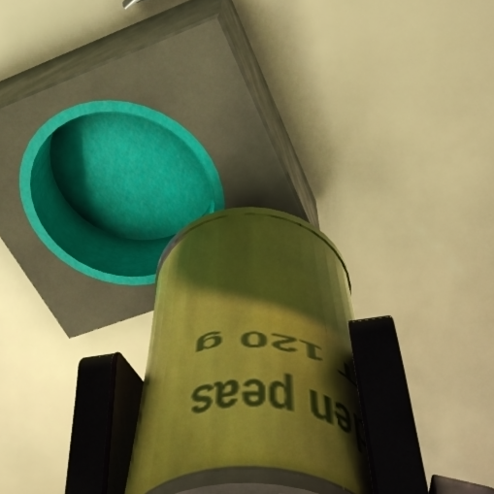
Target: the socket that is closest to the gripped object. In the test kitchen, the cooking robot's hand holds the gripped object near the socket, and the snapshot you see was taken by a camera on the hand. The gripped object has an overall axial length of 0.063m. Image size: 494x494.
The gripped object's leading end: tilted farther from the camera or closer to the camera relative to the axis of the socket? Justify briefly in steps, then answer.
Leading end at [252, 288]
30 mm back along its center line: [251, 396]
If it were straight, that would be at [251, 385]
The difference has a component of 11.8 px farther from the camera
At about 4.15 px/mm, that's 11.8 / 4.15 = 2.8 mm
Its back end leans asin(2.8 / 30) = 5° that way, so its leading end points closer to the camera
Answer: Closer
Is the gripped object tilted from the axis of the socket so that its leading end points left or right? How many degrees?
Left, 1°
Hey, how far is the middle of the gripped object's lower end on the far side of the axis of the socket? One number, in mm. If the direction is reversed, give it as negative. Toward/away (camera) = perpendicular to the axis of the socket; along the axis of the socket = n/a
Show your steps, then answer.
Leading end at [252, 288], socket at [123, 199]
Gap along the axis ≈ 20.0 mm
Pushed straight in, it lands at [253, 240]
Its miss has a component of 18.2 px farther from the camera
Scale that way ≈ 3.61 px/mm
Offset = 18.2 / 3.61 = 5.0 mm
Answer: 5.0
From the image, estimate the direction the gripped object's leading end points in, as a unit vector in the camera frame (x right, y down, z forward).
[0.02, -0.57, 0.82]
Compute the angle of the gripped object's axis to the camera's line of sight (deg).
41°
